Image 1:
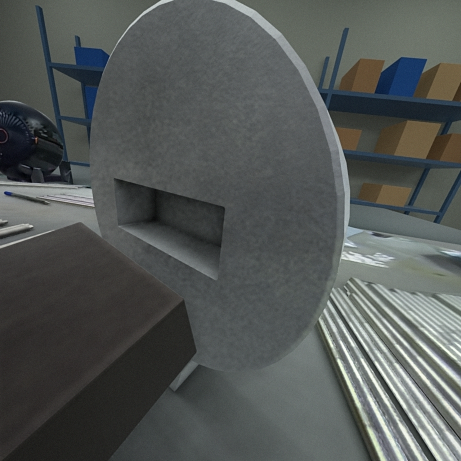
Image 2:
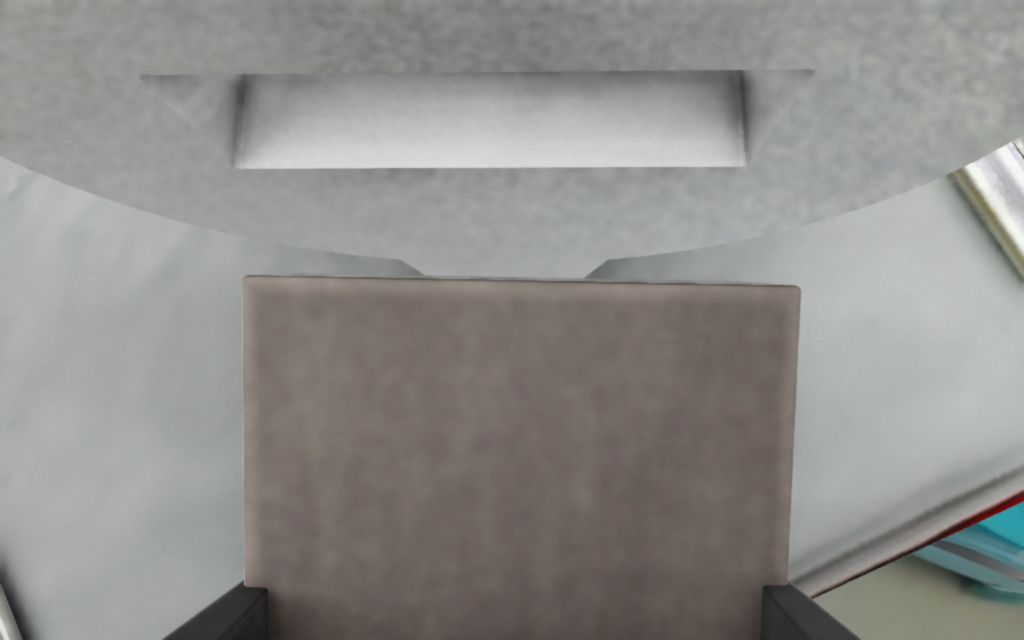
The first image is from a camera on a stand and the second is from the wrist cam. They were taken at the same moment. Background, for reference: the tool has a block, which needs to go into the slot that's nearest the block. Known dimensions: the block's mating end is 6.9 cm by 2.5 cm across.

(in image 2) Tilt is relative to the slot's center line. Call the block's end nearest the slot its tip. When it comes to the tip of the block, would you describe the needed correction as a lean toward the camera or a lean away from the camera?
Away

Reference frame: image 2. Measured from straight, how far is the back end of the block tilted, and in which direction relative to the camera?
14.4°, away from the camera

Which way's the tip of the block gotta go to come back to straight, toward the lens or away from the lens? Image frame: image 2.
Away

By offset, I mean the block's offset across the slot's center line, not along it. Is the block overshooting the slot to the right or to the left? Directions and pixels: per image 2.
right

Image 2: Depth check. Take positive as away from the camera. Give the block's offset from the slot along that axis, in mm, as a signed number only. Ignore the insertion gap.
+18

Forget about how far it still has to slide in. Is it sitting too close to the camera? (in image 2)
No

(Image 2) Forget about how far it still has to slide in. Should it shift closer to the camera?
Yes
